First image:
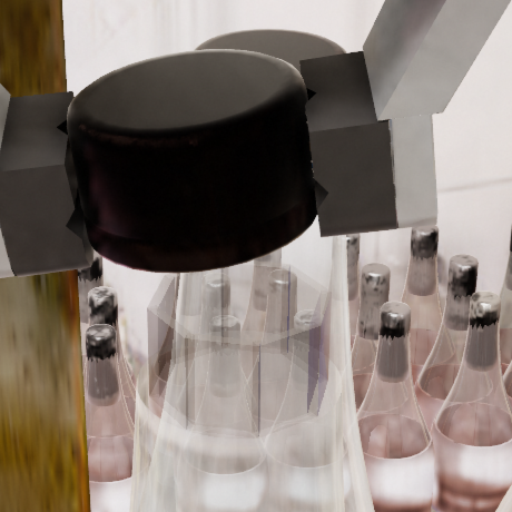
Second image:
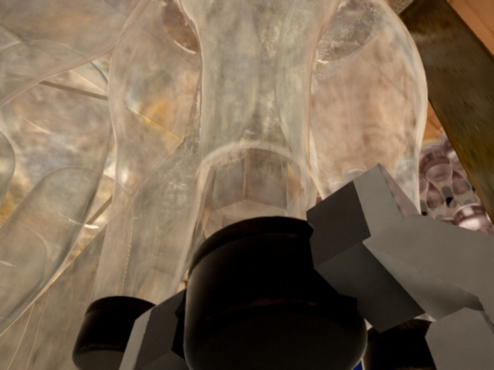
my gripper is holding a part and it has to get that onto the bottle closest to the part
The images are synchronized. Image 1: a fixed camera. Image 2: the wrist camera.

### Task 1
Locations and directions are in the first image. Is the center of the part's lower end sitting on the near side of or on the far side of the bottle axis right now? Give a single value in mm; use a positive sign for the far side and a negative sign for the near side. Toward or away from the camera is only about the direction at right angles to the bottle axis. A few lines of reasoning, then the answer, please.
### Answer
The first image: leading end at (203,217), bottle at (240,299)
The second image: leading end at (266,272), bottle at (250,234)
Let g be the gap along the axis, d the offset away from the first image's camera, and s the offset to the right in the first image
s ≈ -4.8 mm
In the first image it looks 10.4 mm out along the axis: 0.88 g + 0.48 d + 0.01 s = 10.4
In the second image it looks 3.5 mm across the axis (right is positive): 0.66 d - 0.75 s = 3.5
Solving: g = 12.0 mm, d = -0.2 mm
Answer: -0.2
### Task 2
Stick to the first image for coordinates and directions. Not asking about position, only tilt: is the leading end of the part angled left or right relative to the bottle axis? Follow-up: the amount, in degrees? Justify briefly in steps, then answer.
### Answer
Leading end at (203,217)
10 mm back along its center line: (192,145)
If it were straight, that would be at (202,144)
The difference has a component of 10.3 px left
At about 8.04 px/mm, that's 10.3 / 8.04 = 1.3 mm
Its back end leans asin(1.3 / 10) = 7° that way, so its leading end points right
Answer: Right, 7°
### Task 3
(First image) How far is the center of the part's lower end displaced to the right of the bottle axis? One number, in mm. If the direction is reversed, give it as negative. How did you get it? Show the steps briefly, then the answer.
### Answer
Leading end at (203,217), bottle at (240,299)
Gap along the axis ≈ 12.0 mm
Pushed straight on, it lands at (203,300)
Its miss has a component of 36.6 px left
Scale that way ≈ 7.63 px/mm
Offset = 36.6 / 7.63 = 4.8 mm
Answer: -4.8
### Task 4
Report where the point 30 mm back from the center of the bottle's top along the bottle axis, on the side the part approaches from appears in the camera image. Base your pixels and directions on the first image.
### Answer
(241,83)
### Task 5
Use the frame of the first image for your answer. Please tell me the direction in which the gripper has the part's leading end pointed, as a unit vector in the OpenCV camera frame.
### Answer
[0.14, 0.88, 0.46]
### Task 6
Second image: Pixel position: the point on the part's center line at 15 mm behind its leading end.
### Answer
(275,344)
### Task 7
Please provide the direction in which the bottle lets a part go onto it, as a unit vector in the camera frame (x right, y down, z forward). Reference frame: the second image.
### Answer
[0.04, -0.68, 0.73]
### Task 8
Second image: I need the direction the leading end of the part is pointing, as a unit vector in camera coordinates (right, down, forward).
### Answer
[-0.06, -0.62, 0.78]
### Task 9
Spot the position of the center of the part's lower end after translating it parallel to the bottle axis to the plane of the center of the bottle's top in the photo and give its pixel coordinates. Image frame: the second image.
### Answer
(267,225)
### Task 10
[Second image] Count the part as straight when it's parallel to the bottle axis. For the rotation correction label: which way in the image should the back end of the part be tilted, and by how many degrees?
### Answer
Left, 5°
